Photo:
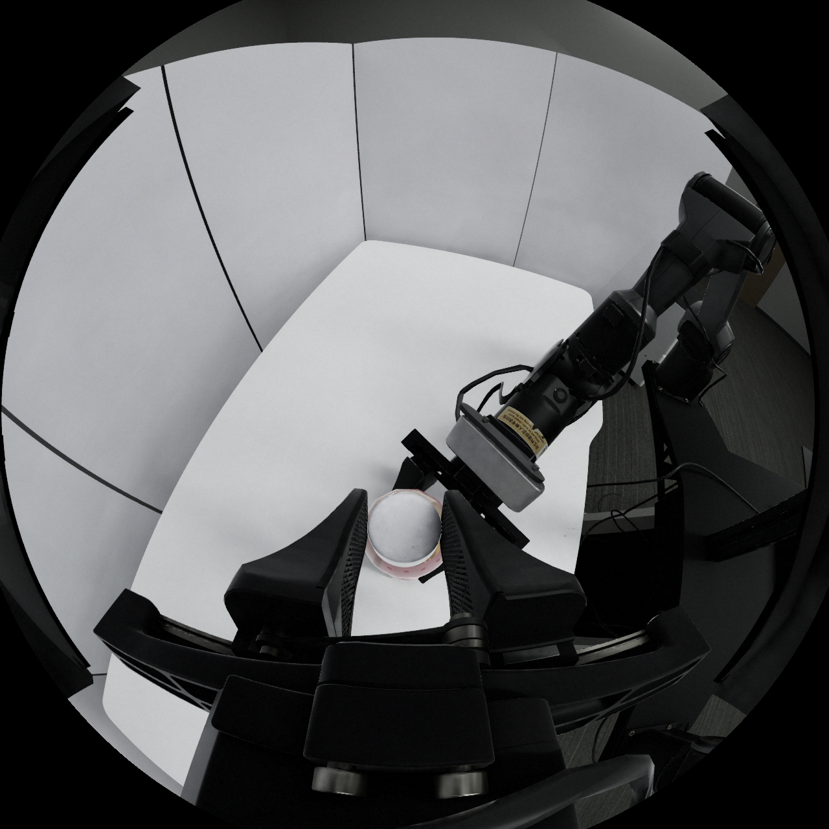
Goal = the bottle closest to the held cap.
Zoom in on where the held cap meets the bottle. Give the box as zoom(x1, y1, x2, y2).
zoom(310, 480, 480, 650)
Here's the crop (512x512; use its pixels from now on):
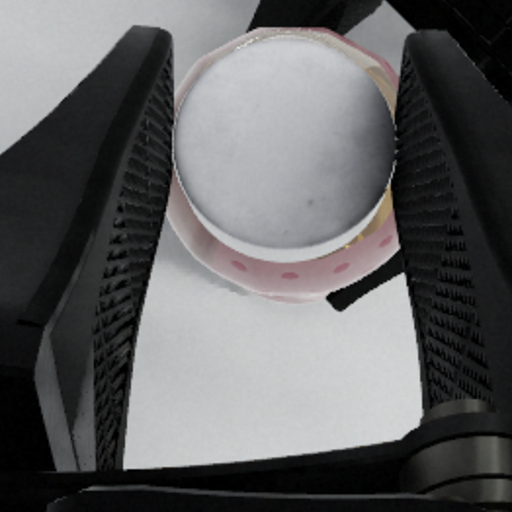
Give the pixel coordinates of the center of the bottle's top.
(286, 98)
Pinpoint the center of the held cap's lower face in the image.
(285, 161)
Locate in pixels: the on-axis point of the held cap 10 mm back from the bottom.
(284, 143)
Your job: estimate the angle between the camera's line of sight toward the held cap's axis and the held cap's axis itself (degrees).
15 degrees
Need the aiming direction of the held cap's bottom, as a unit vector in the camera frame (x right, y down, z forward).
[-0.02, 0.60, 0.80]
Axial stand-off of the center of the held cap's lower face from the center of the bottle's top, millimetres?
Hard to tell when looking along the axis: about 7 to 24 mm. A side view would settle it.
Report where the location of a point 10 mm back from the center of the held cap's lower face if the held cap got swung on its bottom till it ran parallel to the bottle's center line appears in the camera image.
(283, 149)
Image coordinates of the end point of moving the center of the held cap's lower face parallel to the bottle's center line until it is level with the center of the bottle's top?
(287, 182)
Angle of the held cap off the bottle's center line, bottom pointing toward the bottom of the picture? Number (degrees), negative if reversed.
5
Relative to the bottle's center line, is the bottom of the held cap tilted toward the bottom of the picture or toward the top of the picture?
down
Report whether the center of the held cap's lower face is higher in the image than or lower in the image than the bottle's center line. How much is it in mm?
lower, 14.8 mm
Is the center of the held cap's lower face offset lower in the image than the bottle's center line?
yes
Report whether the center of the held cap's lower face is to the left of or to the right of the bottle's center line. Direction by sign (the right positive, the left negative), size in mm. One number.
0.2
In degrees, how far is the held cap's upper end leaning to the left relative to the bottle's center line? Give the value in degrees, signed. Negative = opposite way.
-1
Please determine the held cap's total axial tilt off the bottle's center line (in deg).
5 degrees
